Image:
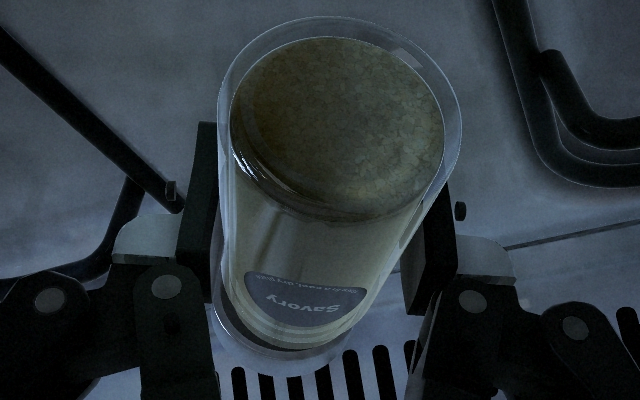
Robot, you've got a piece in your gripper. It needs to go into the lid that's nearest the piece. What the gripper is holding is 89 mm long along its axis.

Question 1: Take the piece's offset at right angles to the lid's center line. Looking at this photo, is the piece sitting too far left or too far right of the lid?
It's sitting too far right.
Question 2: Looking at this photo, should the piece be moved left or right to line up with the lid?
It should be moved left.
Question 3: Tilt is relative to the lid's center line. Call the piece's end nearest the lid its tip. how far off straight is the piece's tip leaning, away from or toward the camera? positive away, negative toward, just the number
+9°
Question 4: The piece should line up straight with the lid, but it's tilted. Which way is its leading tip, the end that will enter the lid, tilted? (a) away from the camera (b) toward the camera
a
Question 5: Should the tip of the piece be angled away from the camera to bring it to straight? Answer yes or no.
no
